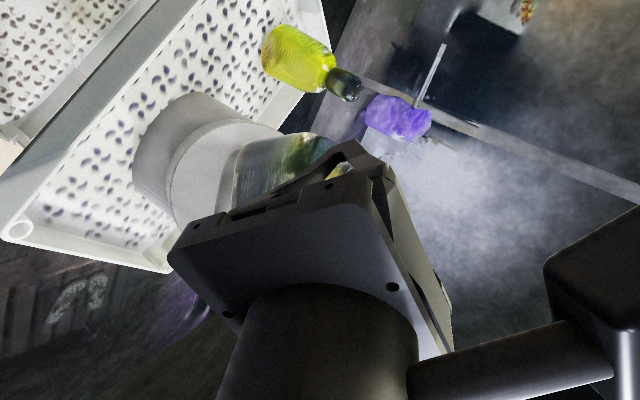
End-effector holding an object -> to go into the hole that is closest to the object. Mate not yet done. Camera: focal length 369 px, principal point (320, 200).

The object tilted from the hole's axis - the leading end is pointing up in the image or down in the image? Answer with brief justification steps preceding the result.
Leading end at (255, 189)
10 mm back along its center line: (263, 189)
If it were straight, that would be at (259, 192)
The difference has a component of 2.5 px up in the image
At about 1.47 px/mm, that's 2.5 / 1.47 = 1.7 mm
Its tail end leans asin(1.7 / 10) = 10° that way, so its leading end points down in the image
Answer: Down

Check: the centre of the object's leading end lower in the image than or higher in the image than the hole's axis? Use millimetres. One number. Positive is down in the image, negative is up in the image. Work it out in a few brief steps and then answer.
Leading end at (255, 189), hole at (245, 194)
Gap along the axis ≈ 16.1 mm
Pushed straight in, it lands at (248, 184)
Its miss has a component of 9.2 px up in the image
Scale that way ≈ 1.34 px/mm
Offset = 9.2 / 1.34 = 6.9 mm
Answer: -6.9

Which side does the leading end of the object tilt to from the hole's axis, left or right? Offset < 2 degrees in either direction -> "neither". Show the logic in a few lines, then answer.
Leading end at (255, 189)
10 mm back along its center line: (263, 189)
If it were straight, that would be at (259, 192)
The difference has a component of 4.6 px right
At about 1.47 px/mm, that's 4.6 / 1.47 = 3.1 mm
Its tail end leans asin(3.1 / 10) = 18° that way, so its leading end points left
Answer: Left

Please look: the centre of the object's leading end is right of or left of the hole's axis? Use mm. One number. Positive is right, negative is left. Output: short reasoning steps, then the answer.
Leading end at (255, 189), hole at (245, 194)
Gap along the axis ≈ 16.1 mm
Pushed straight in, it lands at (248, 184)
Its miss has a component of 3.6 px right
Scale that way ≈ 1.37 px/mm
Offset = 3.6 / 1.37 = 2.6 mm
Answer: 2.6

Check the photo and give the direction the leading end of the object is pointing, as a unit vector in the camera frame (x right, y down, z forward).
[-0.68, -0.02, 0.73]

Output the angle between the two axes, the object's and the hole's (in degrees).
21 degrees
